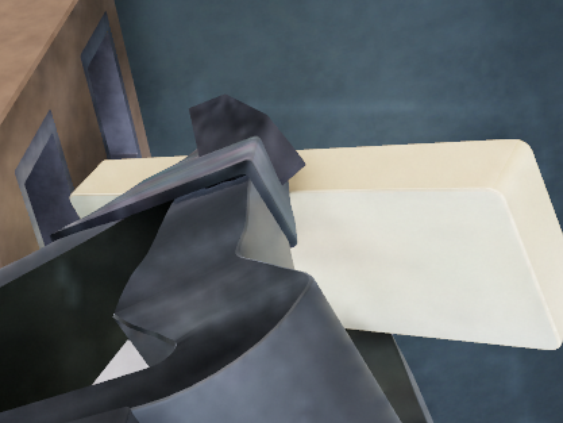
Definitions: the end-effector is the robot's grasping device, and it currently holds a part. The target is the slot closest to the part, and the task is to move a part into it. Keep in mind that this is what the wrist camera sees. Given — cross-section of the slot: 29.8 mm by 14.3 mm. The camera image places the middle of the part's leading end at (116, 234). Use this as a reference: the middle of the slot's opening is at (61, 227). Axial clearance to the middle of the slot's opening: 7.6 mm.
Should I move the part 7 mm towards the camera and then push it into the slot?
No. Tilt the part's back end 27 degrees away from the camera, pivoting on its leading end. Then make that move, and slide it straight in.
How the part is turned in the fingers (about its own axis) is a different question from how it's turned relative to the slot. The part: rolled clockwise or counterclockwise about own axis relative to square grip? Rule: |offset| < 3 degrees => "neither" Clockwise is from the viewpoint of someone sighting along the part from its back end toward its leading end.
neither
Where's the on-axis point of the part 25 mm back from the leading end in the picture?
(225, 237)
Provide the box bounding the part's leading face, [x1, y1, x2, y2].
[65, 159, 163, 306]
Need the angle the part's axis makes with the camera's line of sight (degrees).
43
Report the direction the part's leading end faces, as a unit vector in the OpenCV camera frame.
[-0.70, 0.05, 0.72]
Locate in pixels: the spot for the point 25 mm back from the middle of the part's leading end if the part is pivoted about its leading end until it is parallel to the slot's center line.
(257, 234)
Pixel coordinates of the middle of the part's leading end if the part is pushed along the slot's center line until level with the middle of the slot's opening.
(76, 233)
